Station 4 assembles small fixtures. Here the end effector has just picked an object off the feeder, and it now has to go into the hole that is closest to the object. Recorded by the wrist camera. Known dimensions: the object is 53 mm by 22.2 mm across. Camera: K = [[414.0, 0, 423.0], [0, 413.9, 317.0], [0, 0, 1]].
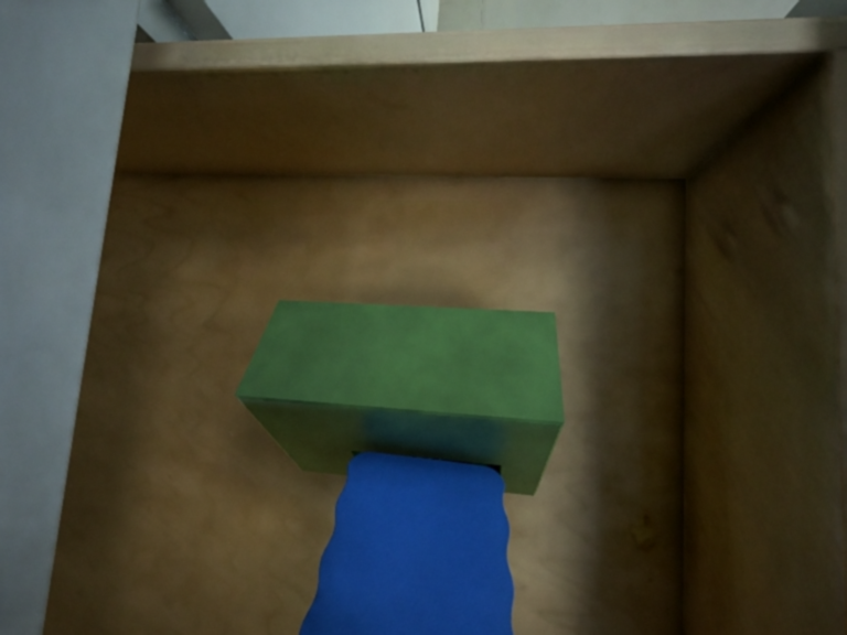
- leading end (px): (426, 477)
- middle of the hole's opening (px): (427, 469)
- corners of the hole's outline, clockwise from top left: (350, 450), (503, 465), (499, 487), (363, 472)
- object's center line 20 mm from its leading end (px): (420, 532)
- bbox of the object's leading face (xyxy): [360, 448, 497, 504]
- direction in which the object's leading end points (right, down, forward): [0.10, -0.55, 0.83]
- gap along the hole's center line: 5 mm
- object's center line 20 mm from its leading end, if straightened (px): (418, 539)
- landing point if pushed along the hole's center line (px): (428, 464)
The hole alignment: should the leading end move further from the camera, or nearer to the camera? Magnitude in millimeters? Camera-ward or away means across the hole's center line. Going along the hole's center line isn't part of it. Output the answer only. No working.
6 mm further
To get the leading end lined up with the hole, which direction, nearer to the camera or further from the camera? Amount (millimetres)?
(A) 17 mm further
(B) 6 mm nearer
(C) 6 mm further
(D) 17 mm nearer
C
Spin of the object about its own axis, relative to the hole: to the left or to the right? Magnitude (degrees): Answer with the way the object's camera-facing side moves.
7 degrees right
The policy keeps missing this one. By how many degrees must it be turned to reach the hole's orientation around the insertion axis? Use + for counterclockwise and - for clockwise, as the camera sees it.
7°
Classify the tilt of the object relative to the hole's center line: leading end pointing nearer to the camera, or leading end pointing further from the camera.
further
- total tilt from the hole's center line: 18 degrees
